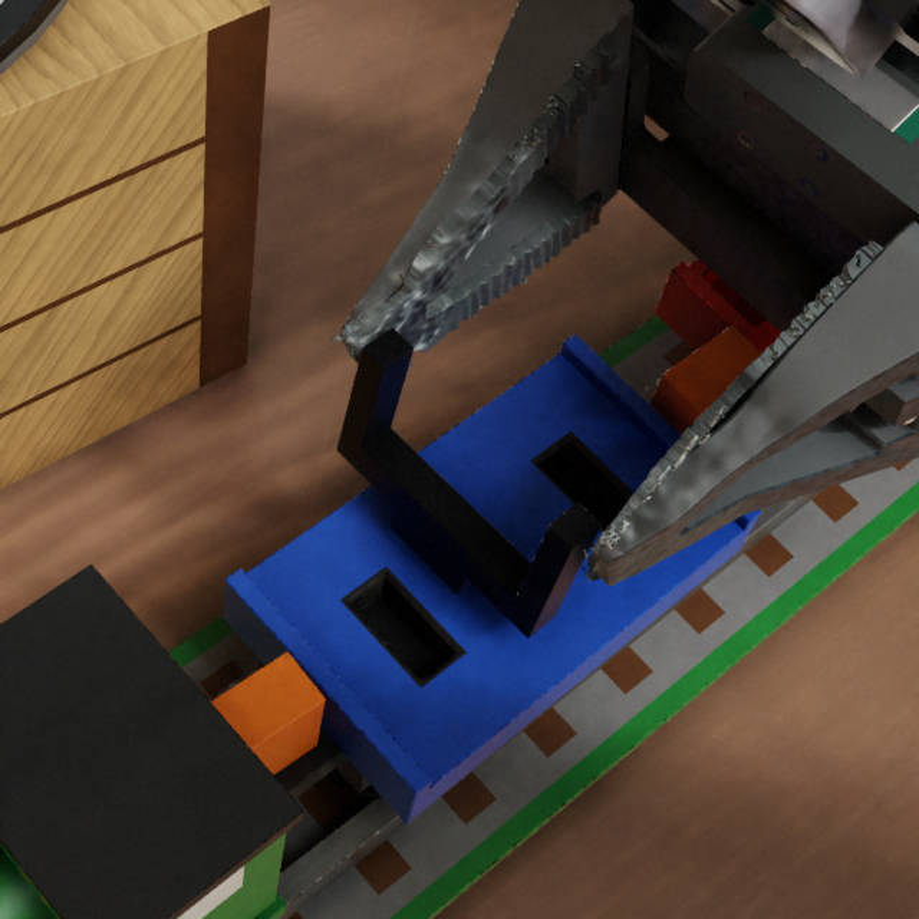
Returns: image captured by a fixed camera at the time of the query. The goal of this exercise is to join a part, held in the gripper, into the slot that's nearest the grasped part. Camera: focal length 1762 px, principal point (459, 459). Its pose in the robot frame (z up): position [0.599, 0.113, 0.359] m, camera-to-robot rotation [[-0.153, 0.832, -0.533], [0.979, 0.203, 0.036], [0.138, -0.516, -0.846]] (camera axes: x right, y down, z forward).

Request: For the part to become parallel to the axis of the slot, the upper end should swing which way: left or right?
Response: Left

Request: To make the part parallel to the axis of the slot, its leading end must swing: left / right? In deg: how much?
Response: Right, 3°

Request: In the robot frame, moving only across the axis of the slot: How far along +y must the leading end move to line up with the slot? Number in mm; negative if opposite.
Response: -3.5

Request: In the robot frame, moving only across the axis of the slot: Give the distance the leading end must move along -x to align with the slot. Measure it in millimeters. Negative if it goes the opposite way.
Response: -15.9

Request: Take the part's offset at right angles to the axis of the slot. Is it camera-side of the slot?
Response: No.

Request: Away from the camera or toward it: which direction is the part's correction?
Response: Toward the camera.

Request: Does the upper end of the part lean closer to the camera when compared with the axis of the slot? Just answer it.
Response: No

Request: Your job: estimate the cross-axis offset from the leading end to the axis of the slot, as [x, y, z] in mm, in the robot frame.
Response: [15.9, -3.5, 0.0]

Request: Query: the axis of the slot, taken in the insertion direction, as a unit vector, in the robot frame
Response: [0.00, 0.00, -1.00]

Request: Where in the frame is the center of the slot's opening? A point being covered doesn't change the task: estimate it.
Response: (403, 626)

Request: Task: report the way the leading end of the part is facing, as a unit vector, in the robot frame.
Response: [0.05, -0.05, -1.00]

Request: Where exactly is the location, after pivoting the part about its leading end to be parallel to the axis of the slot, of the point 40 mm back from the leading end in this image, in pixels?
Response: (463, 450)

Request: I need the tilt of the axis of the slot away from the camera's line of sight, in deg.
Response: 27°

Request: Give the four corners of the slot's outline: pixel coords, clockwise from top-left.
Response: (347, 600), (385, 573), (458, 651), (421, 680)

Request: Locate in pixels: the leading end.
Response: (435, 555)

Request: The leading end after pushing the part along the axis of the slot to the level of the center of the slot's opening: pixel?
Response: (434, 559)

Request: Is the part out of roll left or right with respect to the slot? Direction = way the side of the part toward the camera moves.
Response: Right

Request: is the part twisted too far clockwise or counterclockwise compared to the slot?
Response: counterclockwise

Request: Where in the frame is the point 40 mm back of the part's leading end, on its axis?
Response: (476, 443)

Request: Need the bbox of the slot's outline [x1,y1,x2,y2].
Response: [347, 573, 458, 680]
